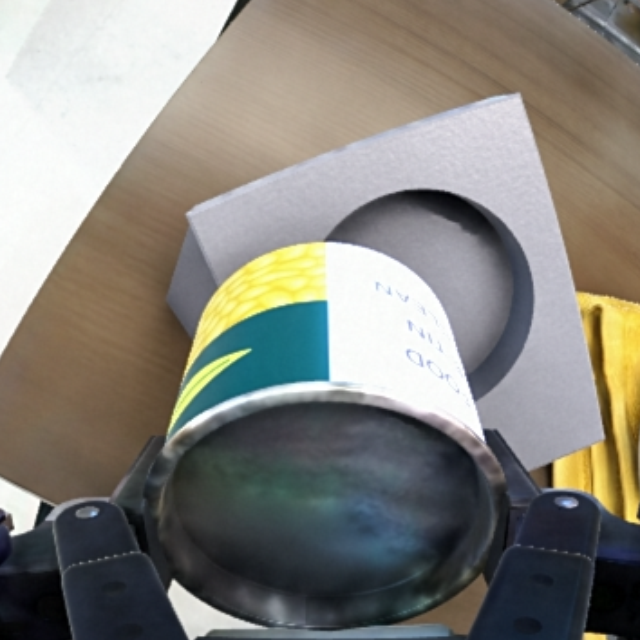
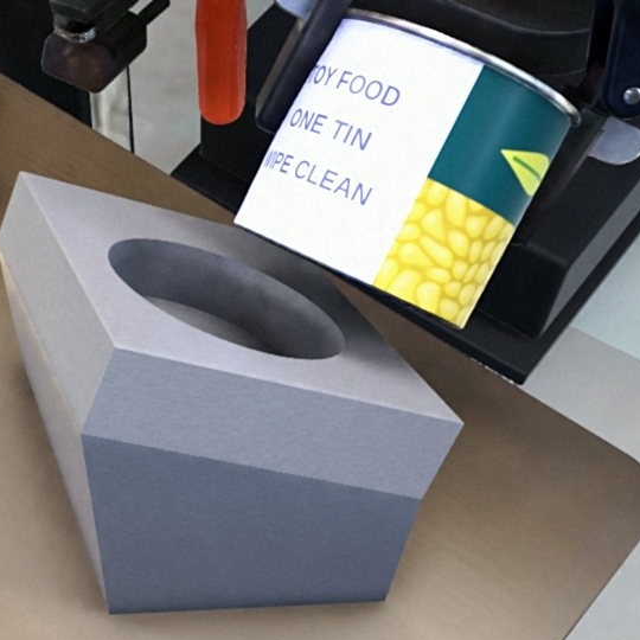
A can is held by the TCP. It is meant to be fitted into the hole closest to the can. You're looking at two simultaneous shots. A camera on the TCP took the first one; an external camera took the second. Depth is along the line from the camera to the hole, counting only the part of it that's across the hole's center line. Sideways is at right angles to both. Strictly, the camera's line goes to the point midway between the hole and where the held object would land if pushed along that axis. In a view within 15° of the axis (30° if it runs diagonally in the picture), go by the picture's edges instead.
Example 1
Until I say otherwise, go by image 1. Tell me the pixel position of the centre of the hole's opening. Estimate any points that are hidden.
(422, 309)
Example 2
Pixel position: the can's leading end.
(323, 360)
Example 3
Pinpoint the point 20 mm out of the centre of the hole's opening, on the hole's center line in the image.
(441, 331)
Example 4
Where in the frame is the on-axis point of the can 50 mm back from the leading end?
(325, 512)
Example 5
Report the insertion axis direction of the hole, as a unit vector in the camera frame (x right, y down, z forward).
[-0.08, -0.41, 0.91]
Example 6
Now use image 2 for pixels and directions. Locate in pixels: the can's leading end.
(345, 276)
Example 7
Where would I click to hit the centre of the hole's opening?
(226, 295)
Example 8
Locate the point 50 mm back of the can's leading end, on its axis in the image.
(439, 90)
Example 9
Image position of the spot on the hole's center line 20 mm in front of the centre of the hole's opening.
(258, 223)
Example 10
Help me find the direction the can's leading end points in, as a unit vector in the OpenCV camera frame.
[-0.41, 0.89, 0.22]
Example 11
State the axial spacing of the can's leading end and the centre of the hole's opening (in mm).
12.7 mm
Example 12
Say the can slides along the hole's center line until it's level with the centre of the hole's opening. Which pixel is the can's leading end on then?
(324, 320)
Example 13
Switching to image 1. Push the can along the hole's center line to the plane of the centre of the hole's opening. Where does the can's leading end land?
(319, 344)
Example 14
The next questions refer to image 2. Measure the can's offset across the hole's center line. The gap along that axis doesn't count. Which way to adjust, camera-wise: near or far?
Near.
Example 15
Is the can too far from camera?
Yes
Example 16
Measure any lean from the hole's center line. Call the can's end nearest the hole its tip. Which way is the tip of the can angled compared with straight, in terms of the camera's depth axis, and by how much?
Toward the camera, 15°
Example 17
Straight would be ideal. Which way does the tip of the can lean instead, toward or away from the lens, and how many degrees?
Toward the lens, 15°
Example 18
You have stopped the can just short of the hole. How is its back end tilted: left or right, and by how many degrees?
Right, 2°
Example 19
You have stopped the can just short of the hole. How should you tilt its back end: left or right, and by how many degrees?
Left, 2°
